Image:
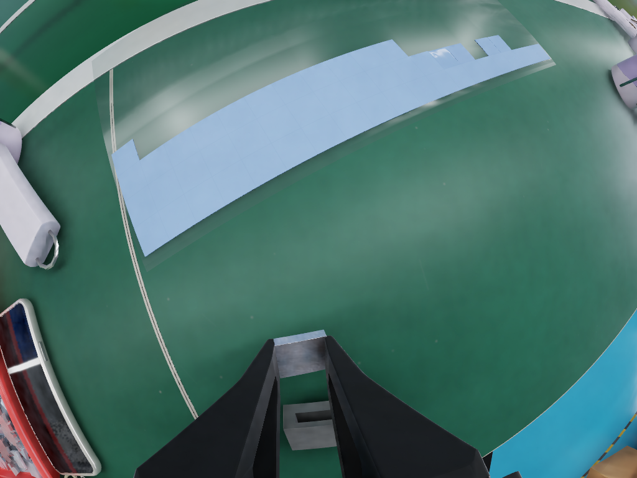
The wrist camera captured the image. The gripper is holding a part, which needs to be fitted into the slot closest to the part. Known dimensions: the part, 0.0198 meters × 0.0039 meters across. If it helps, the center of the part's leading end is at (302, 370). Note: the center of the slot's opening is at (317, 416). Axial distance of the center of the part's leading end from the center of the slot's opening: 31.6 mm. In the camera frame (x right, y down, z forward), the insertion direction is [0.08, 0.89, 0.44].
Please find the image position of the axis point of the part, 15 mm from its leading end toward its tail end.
(300, 346)
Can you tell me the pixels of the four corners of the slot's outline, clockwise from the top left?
(295, 413), (339, 408), (340, 418), (295, 422)
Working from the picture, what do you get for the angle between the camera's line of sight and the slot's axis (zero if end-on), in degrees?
28°
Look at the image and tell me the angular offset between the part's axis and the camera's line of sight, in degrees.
39°
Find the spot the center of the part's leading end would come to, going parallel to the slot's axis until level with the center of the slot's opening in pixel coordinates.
(310, 407)
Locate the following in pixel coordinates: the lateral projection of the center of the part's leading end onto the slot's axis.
(311, 380)
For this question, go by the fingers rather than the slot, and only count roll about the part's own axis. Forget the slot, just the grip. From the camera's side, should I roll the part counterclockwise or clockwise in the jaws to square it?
clockwise
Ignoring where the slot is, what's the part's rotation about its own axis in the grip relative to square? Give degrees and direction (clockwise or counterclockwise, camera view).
10° counterclockwise
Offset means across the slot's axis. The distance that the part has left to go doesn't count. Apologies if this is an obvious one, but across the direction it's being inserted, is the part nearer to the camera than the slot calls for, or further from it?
further
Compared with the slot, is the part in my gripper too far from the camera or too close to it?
It's too far from the camera.
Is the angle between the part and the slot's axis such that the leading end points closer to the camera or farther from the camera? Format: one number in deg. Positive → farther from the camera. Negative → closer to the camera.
-1
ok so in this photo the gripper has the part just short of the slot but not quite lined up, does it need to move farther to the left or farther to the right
farther to the right
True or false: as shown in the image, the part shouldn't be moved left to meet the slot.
True
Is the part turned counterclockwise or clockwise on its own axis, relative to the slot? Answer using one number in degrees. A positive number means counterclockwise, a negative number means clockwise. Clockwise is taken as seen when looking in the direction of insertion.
11
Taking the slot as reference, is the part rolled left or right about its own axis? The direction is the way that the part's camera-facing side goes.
right
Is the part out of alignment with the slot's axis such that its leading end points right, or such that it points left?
left
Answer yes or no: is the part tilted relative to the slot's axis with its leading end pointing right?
no
